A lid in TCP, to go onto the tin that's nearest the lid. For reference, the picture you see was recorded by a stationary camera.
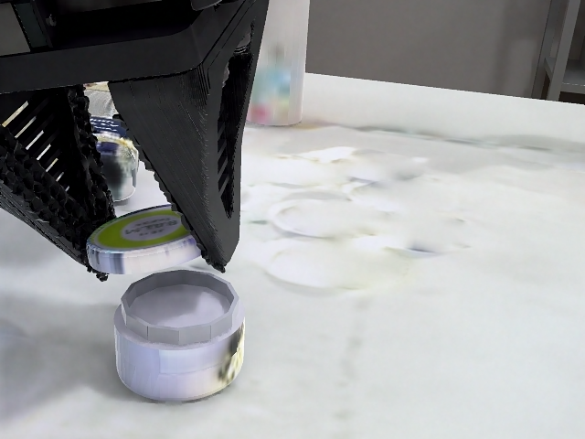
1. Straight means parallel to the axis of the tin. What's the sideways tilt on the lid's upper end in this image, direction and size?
Left, 10°

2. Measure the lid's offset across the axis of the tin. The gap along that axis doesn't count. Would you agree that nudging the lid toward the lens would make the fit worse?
No

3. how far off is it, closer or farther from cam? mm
farther, 11.1 mm

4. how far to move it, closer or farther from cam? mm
closer, 11.1 mm

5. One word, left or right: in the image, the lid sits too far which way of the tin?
left

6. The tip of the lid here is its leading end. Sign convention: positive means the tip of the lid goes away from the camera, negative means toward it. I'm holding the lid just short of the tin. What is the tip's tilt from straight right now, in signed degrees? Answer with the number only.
-6

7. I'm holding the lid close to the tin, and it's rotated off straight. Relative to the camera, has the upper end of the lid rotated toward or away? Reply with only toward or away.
away
